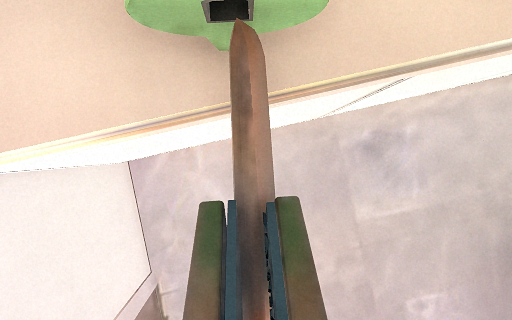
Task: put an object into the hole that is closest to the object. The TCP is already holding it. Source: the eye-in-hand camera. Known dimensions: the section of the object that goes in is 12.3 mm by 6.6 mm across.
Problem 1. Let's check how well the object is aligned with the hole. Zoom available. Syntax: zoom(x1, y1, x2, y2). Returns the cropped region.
zoom(150, 0, 350, 200)
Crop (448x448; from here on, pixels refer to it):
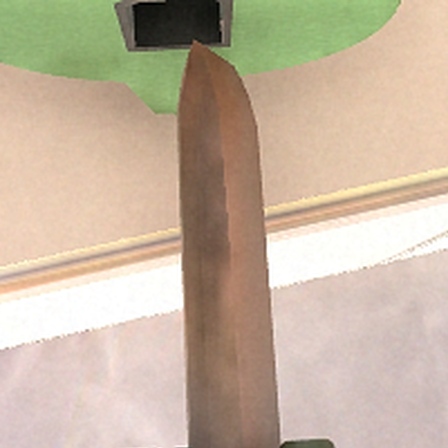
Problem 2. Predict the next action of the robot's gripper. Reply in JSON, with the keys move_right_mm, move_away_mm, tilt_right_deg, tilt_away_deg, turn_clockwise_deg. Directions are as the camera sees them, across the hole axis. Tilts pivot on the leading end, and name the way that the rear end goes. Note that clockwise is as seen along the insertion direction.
{"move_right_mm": -4.1, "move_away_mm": -0.5, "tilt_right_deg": 0, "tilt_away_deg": 2, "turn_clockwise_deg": 25}
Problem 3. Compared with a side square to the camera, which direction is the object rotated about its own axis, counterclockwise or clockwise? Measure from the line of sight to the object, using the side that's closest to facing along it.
Counterclockwise
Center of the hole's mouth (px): (176, 24)
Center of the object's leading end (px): (213, 52)
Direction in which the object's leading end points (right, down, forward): [-0.05, -1.00, 0.02]
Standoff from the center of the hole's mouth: 3.2 mm
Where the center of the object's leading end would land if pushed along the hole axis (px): (211, 24)
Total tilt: 2°
